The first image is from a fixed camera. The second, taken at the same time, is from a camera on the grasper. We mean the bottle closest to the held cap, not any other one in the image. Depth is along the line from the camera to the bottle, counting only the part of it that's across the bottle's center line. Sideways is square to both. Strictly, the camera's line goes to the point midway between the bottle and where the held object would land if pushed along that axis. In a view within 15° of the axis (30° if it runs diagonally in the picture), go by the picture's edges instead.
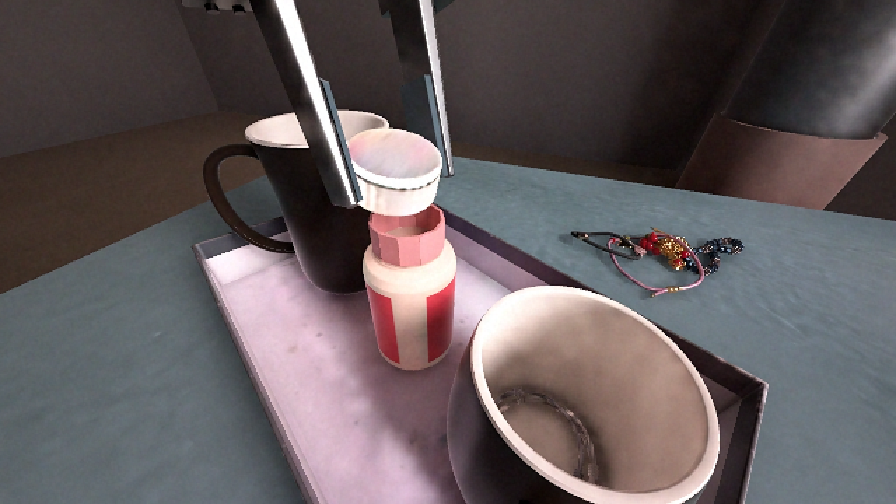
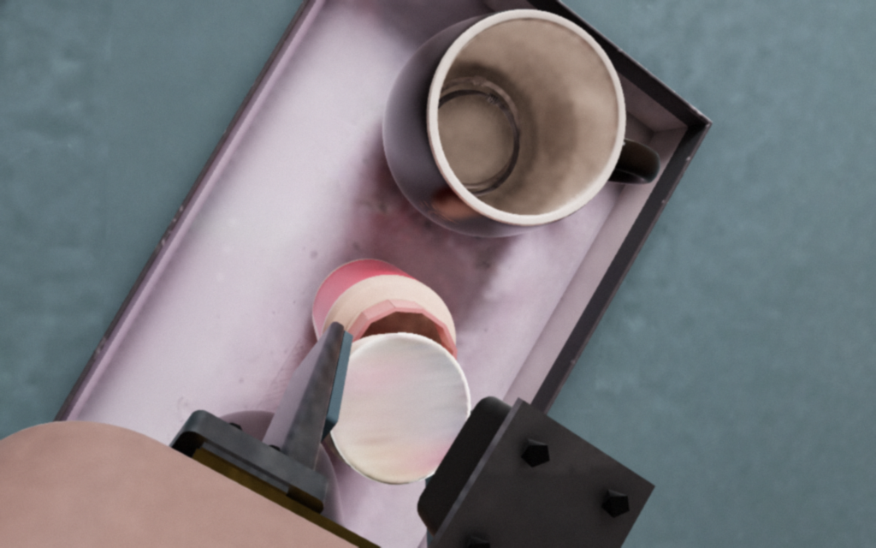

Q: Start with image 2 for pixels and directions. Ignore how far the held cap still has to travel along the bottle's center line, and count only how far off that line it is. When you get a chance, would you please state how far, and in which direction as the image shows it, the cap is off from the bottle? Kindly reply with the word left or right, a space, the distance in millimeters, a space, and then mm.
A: left 11.7 mm

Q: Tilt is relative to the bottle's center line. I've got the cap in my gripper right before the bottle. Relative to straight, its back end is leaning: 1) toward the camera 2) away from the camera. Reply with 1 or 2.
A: 1

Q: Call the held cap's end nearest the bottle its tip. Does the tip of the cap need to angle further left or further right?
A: Further right

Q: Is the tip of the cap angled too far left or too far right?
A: Too far left

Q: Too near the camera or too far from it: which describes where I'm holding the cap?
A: Too far from it.

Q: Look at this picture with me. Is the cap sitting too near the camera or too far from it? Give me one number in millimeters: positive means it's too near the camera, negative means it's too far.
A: -4.3 mm

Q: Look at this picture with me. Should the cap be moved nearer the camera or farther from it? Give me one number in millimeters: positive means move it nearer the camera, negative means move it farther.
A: +4.3 mm
